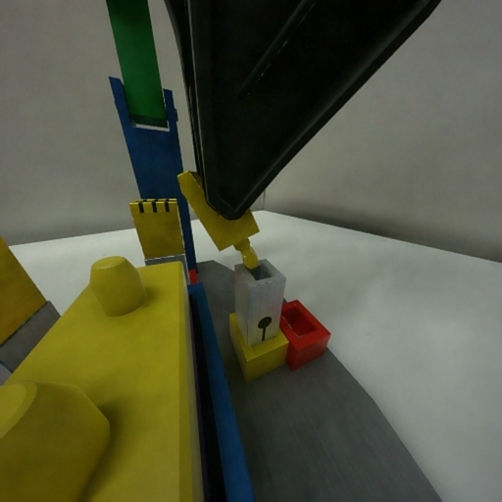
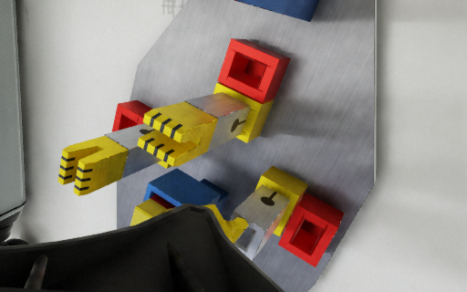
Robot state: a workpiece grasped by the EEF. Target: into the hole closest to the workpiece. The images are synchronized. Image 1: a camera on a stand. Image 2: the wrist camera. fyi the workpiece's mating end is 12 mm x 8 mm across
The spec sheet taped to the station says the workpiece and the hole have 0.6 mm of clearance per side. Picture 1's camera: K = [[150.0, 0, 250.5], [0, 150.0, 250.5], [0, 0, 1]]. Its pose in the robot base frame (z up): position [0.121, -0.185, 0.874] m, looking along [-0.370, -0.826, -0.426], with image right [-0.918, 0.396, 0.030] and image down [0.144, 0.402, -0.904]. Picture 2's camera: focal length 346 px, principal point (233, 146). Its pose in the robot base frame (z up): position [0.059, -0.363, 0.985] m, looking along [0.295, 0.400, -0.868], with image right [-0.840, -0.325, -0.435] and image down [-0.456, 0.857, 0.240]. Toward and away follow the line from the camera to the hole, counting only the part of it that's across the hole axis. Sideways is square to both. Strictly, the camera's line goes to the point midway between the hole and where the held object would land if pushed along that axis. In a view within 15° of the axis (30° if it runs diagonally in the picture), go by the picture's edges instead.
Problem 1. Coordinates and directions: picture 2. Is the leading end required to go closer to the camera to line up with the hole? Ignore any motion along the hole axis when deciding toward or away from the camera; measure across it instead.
No
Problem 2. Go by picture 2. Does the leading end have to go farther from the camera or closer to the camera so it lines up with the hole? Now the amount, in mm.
Farther, 5 mm
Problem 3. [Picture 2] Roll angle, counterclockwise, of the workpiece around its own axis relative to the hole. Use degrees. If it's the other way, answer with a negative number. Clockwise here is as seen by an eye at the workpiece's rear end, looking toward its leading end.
-13
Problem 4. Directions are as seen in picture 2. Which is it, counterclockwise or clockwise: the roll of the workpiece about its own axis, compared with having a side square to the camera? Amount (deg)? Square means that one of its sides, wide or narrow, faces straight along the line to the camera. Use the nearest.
Counterclockwise, 31°
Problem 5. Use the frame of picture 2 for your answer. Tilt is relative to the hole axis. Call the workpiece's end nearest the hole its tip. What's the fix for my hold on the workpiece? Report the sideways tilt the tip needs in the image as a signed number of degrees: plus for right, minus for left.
-26°
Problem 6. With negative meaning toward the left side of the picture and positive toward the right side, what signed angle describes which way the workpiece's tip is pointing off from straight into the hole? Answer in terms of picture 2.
+26°
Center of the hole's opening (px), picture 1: (258, 270)
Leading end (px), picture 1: (252, 262)
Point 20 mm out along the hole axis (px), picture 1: (261, 235)
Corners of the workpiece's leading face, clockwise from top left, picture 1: (246, 259), (254, 255), (259, 265), (249, 270)
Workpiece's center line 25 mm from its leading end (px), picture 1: (232, 223)
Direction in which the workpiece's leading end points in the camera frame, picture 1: [0.39, 0.78, 0.48]
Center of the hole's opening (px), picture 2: (242, 236)
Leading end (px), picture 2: (241, 229)
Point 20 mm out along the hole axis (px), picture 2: (225, 255)
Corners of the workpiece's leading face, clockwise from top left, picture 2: (244, 217), (250, 226), (238, 239), (233, 231)
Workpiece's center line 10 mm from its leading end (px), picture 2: (228, 231)
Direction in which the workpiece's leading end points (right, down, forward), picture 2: [0.73, 0.04, 0.69]
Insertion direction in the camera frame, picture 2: [0.44, -0.24, 0.87]
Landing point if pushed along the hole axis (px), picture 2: (243, 227)
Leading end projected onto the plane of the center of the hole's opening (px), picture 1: (252, 266)
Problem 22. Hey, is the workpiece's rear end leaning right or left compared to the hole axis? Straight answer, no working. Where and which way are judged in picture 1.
Left
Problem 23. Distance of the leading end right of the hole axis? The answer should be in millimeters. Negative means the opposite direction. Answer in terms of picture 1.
-4
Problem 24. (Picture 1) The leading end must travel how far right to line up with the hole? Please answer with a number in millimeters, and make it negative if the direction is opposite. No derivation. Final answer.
4
